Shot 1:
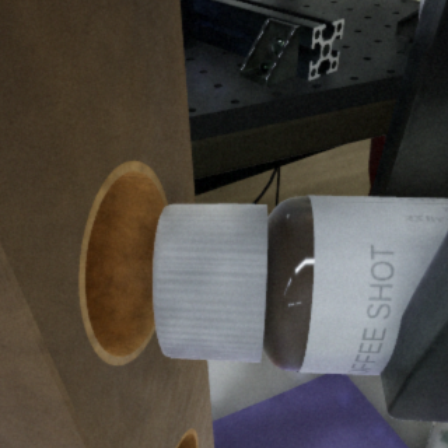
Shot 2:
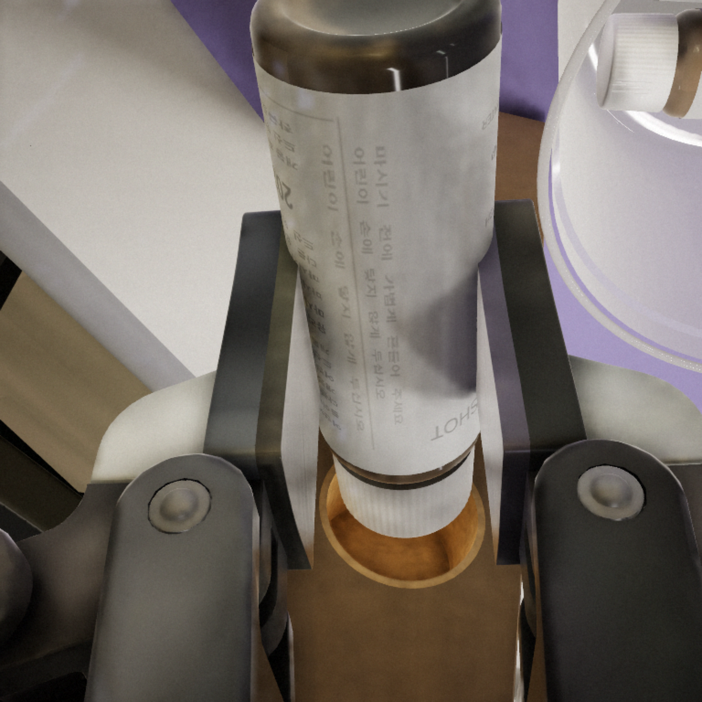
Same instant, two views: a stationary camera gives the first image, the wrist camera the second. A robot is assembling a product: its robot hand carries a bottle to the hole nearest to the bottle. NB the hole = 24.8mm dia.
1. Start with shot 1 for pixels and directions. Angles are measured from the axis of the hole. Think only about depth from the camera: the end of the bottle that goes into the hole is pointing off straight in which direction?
Toward the camera
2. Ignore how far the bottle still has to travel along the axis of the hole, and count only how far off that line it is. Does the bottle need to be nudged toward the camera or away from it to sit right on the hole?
Toward it
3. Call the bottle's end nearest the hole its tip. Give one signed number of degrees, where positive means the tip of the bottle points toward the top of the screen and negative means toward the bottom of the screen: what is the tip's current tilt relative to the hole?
-7
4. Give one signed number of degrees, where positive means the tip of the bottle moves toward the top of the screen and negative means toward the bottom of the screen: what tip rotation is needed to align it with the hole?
7
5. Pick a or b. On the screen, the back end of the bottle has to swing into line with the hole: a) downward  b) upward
a
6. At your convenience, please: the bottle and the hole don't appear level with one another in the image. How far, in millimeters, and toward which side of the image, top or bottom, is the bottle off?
Toward the bottom, 1.3 mm
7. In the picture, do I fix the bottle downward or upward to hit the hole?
Fix it upward in the picture.
